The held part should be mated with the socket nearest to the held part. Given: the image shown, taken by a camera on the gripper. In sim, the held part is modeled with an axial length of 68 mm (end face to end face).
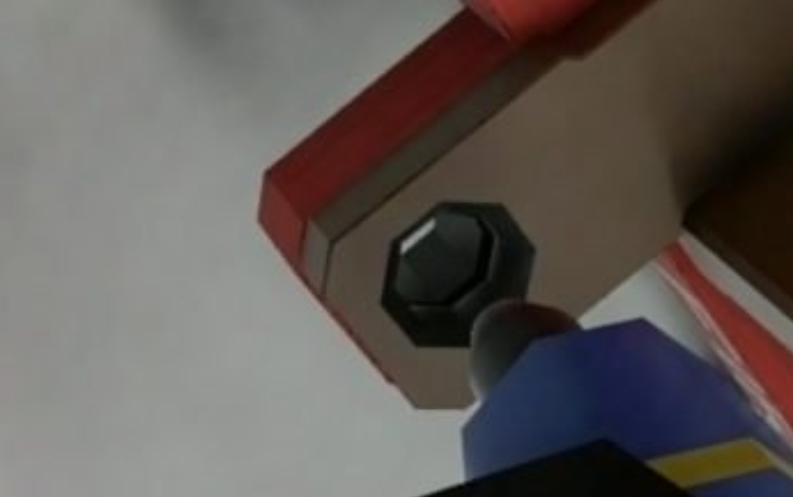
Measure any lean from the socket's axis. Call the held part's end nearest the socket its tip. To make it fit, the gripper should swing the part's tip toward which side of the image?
Left
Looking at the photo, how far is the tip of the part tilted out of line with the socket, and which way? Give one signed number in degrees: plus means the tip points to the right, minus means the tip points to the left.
2°
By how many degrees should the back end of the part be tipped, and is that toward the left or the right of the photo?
2°, toward the right.
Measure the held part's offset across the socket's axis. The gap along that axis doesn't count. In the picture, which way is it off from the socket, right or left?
left
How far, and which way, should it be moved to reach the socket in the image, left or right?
5 mm right
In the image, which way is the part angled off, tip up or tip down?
Tip up
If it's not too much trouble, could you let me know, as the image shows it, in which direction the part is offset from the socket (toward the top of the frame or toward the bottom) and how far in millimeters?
Toward the top of the frame, 7 mm
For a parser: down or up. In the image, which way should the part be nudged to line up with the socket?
down
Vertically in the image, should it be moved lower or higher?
Lower
